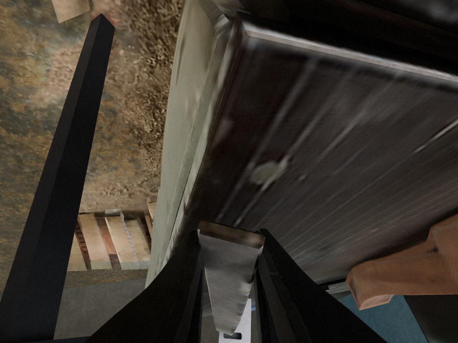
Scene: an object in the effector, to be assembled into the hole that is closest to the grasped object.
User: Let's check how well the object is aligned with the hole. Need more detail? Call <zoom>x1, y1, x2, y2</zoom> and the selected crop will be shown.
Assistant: <zoom>160, 243, 260, 343</zoom>
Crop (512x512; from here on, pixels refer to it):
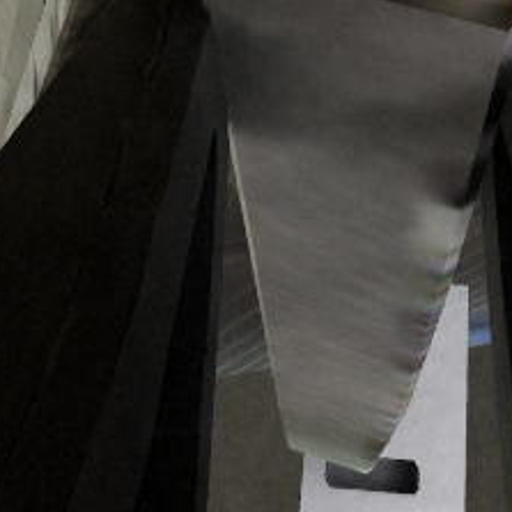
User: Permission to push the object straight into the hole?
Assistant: Not yet. Swing the object's back end 4° toward the bottom of the picture, pivoting on its leading end. Roll it 11° anticlockwise, as seen from its back end. Shift the object 9.9 mm to the right and 4.7 mm toward the bottom of the picture. Then slide it straight in.
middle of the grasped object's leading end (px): [329, 449]
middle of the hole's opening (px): [372, 473]
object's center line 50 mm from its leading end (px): [330, 423]
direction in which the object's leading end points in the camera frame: [-0.02, 0.62, 0.78]
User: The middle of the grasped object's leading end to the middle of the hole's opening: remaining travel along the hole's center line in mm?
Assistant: Hard to tell when looking along the axis: probably 0 to 12 mm. A side view would settle it.
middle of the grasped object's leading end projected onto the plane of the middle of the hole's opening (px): [329, 449]
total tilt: 4°
